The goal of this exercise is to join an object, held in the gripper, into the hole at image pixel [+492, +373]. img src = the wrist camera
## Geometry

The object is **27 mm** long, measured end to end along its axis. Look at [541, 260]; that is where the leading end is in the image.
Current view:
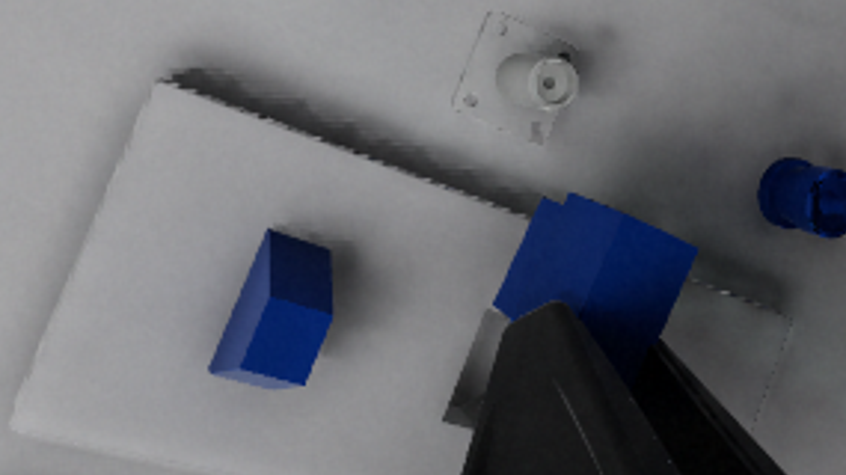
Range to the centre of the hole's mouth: 16.1 cm
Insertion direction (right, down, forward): [-0.43, -0.10, 0.90]
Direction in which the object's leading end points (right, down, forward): [-0.43, -0.11, 0.90]
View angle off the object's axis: 26.5°
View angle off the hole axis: 27.8°
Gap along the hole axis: 14.6 mm
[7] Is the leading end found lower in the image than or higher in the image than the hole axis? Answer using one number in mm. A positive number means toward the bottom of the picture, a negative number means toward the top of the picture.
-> -21.3
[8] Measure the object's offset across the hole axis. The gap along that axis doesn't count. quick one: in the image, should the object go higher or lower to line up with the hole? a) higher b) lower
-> b
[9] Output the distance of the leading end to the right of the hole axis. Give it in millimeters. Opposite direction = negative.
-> +2.5
